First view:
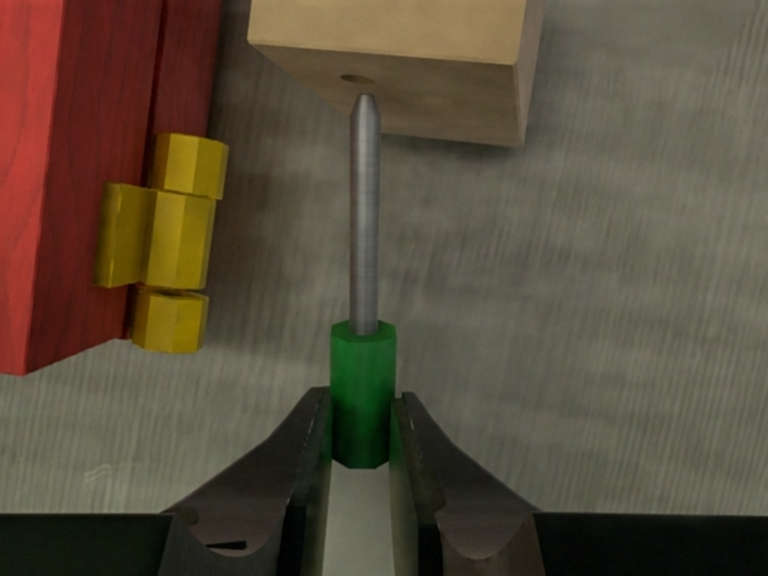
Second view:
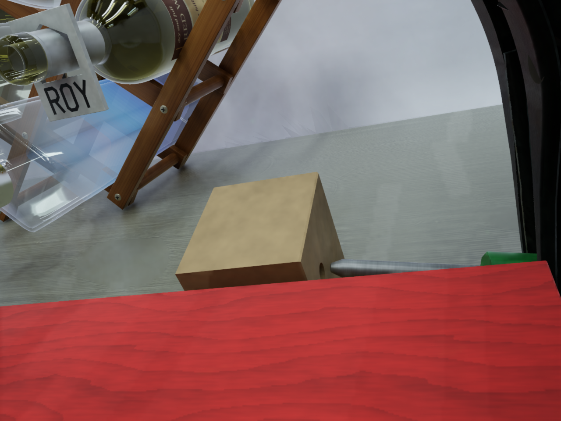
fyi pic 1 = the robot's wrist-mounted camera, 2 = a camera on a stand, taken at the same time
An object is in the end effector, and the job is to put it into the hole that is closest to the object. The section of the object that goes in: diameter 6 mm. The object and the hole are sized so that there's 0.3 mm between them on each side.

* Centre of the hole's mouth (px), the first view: [357, 79]
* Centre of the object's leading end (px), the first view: [365, 93]
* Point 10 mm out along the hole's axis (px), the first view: [350, 132]
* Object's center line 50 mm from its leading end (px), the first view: [363, 337]
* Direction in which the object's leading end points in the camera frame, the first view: [0.02, -0.95, -0.31]
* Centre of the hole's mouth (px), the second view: [322, 272]
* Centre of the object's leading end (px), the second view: [330, 267]
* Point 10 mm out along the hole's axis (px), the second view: [352, 270]
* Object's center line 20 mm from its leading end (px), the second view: [393, 270]
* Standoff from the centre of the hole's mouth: 2.4 mm
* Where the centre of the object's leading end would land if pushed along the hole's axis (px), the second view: [322, 268]
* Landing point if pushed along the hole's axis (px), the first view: [367, 80]

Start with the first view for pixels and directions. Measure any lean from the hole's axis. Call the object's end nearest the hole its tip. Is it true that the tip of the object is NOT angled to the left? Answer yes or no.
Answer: no

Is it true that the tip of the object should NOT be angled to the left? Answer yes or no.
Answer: yes

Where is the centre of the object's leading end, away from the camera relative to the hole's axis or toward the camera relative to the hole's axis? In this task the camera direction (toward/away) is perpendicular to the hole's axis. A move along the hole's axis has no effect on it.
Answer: Toward

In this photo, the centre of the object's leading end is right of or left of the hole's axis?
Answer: Right

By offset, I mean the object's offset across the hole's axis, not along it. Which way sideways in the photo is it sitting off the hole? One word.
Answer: right

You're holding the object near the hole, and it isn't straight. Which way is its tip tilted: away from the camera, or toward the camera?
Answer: toward

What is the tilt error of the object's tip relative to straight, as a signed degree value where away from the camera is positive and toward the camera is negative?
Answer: -13°
